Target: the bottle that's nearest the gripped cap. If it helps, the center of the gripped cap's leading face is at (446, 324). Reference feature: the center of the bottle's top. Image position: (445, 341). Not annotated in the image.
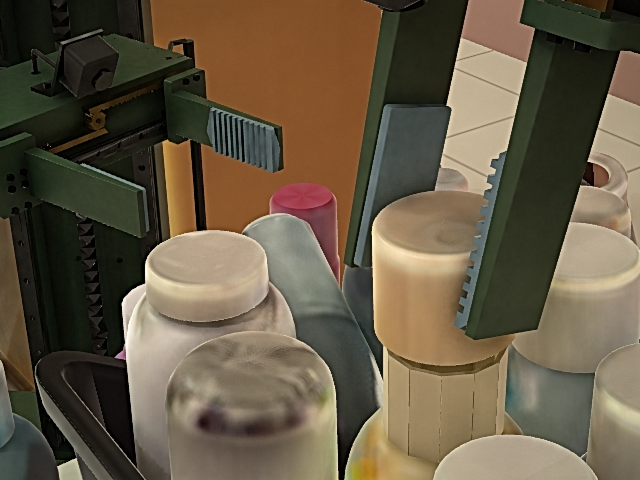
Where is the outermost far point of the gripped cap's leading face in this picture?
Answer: (447, 286)
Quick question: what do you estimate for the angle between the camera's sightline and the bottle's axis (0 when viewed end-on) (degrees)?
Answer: 57.3
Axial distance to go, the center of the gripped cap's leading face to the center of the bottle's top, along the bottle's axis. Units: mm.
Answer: 3.2 mm
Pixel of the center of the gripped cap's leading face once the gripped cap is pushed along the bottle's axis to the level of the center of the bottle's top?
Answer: (445, 334)
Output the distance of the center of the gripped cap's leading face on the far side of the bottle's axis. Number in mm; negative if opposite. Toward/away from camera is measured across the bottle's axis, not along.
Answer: 3.3
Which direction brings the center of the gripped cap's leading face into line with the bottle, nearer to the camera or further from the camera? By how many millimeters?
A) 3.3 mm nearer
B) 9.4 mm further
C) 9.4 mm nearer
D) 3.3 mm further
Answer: A
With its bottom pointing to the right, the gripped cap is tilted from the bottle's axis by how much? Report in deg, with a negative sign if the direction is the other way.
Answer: 2.5
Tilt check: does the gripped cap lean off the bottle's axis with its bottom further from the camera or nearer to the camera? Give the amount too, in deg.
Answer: 1.7 degrees further
